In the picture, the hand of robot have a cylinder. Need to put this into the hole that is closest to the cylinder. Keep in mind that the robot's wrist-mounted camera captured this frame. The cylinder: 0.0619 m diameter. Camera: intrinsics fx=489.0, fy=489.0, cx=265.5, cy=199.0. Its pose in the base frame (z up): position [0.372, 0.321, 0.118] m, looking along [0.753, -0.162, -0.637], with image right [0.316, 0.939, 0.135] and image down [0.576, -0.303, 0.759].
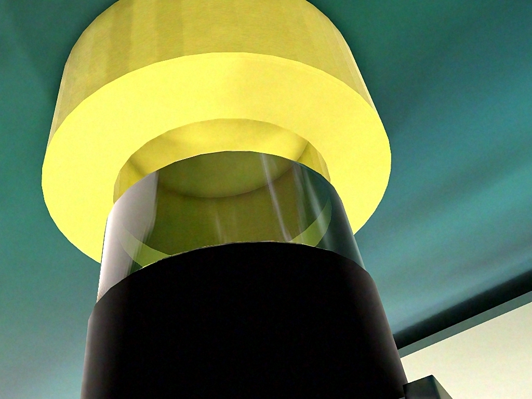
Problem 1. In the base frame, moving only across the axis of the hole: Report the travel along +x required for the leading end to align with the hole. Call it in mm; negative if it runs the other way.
14.6

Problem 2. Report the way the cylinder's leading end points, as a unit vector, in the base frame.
[0.01, -0.01, -1.00]

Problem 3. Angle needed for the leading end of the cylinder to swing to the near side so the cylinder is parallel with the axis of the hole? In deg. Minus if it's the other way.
0

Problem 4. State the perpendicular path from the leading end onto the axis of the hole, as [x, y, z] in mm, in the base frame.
[14.6, -4.7, 0.0]

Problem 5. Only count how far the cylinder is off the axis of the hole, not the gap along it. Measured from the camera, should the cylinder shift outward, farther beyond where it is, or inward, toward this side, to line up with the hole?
Outward

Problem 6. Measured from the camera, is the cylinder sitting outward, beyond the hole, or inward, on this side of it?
Inward
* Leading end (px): x=227, y=228
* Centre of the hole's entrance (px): x=225, y=201
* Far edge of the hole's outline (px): x=231, y=260
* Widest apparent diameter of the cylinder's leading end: 226 px
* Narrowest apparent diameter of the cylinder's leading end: 139 px
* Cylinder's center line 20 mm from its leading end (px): x=235, y=297
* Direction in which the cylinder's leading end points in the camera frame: [-0.14, -0.75, 0.64]
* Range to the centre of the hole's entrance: 15.0 cm
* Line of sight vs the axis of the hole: 50 degrees
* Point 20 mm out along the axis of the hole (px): x=230, y=255
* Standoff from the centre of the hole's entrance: 21.9 mm
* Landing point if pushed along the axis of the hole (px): x=220, y=166
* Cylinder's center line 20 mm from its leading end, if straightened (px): x=234, y=298
